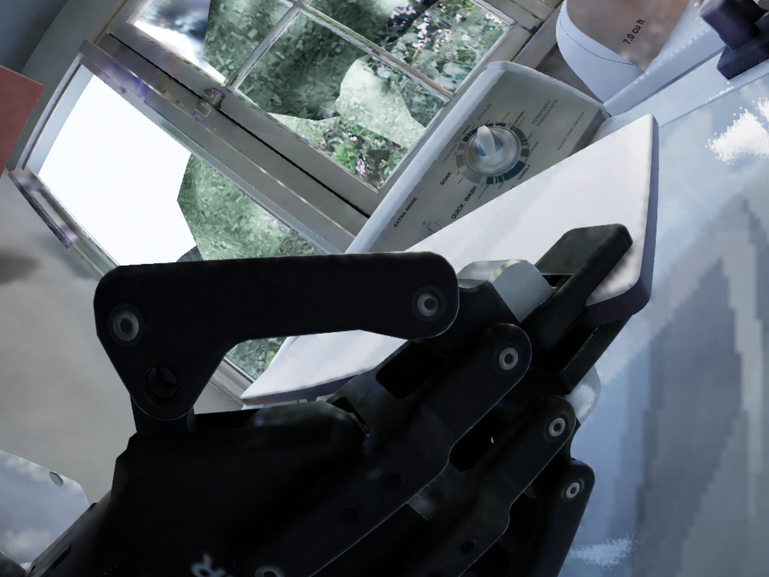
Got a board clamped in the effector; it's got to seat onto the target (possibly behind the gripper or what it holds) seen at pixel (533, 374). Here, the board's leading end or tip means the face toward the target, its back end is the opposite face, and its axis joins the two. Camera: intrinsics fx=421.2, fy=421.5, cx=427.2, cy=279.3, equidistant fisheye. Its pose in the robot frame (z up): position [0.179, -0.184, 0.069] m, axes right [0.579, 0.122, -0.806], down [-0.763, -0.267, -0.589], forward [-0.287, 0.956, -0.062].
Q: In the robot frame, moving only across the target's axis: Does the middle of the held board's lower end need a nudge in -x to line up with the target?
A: no
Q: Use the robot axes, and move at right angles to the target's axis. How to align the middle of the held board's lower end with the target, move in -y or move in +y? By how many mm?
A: 5.3 mm -y
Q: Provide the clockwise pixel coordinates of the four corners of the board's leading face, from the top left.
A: (365, 283), (659, 121), (647, 316), (242, 409)
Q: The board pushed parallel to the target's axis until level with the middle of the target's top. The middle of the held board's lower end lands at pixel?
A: (530, 372)
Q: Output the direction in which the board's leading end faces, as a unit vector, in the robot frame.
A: [-0.30, 0.07, -0.95]
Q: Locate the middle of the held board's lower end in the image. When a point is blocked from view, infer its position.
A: (416, 289)
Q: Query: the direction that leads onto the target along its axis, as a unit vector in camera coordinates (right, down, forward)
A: [0.81, 0.59, 0.06]
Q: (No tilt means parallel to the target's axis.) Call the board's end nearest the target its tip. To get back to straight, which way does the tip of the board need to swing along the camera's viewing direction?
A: Toward the camera
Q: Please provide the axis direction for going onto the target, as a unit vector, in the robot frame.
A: [0.00, 0.00, -1.00]
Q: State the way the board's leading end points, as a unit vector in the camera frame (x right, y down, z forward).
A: [0.60, 0.77, 0.21]
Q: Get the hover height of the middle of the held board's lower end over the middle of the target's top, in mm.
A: 80.2
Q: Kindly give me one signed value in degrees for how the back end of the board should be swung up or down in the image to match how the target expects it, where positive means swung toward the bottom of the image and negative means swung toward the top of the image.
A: +15°
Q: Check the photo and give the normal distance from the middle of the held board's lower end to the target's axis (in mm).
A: 5.6
